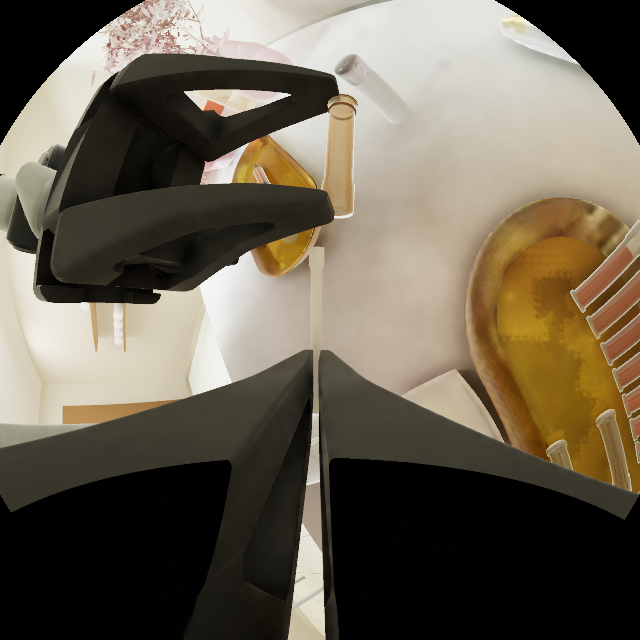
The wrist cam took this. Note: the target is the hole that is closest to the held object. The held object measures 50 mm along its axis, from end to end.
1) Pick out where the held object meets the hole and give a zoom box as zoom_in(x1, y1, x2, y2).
zoom_in(250, 160, 430, 340)
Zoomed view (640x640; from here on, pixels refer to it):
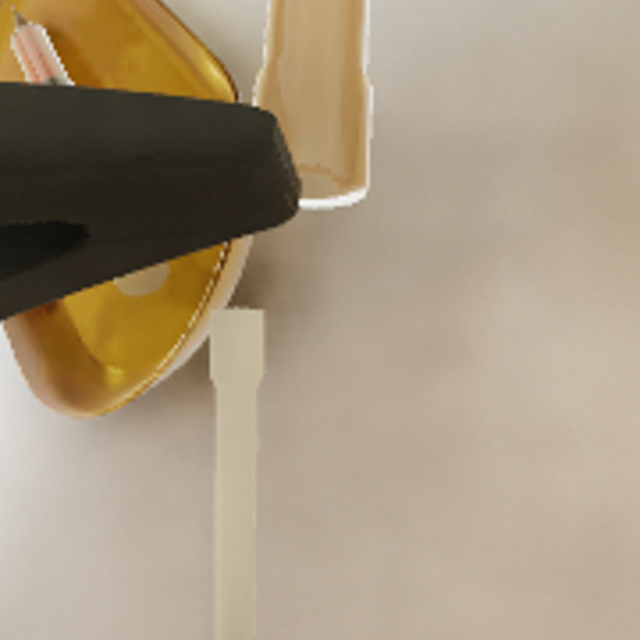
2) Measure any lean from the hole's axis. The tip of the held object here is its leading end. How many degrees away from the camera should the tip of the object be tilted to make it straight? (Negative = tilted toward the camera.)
10.0°
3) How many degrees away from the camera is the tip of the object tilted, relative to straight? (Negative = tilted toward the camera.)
-10.0°
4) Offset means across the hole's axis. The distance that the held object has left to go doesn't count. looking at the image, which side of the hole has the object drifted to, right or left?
left
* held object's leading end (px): (237, 307)
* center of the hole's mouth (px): (307, 184)
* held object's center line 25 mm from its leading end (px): (235, 629)
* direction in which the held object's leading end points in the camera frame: [0.01, -0.97, -0.25]
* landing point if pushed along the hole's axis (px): (241, 183)
